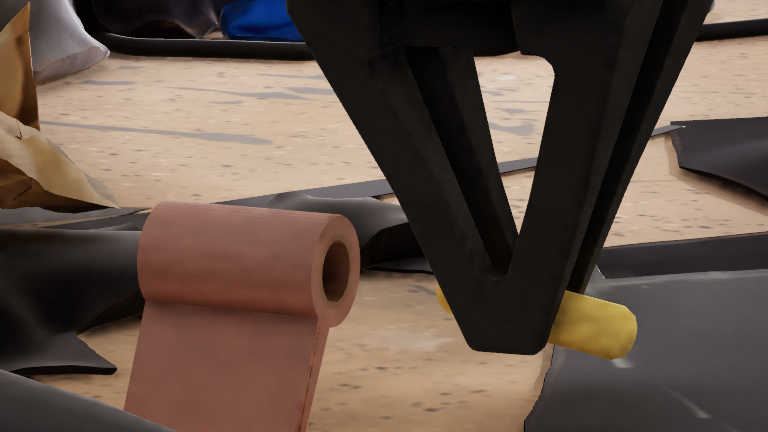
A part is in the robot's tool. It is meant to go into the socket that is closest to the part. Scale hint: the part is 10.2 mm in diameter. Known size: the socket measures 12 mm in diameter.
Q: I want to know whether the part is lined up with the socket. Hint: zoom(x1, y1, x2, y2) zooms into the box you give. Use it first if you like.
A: zoom(250, 52, 630, 432)
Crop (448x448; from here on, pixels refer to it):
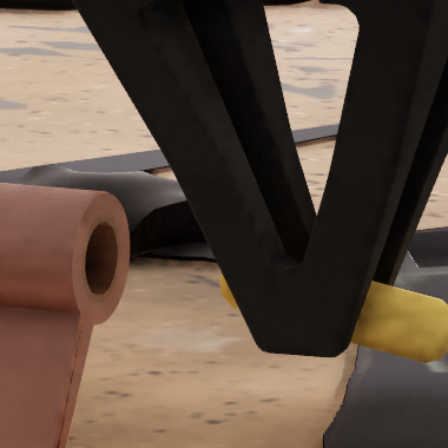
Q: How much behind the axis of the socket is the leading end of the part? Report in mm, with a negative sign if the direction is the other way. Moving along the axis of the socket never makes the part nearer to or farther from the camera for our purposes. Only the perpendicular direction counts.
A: 3
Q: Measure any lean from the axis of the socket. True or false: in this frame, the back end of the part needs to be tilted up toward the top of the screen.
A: True
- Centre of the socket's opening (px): [101, 258]
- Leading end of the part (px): [225, 275]
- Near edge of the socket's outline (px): [85, 257]
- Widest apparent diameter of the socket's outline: 74 px
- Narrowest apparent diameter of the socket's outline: 32 px
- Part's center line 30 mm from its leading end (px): [397, 321]
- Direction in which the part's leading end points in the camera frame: [-0.90, -0.24, 0.38]
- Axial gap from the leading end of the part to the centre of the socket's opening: 21 mm
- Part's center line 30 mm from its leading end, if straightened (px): [399, 291]
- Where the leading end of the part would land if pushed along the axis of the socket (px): [108, 264]
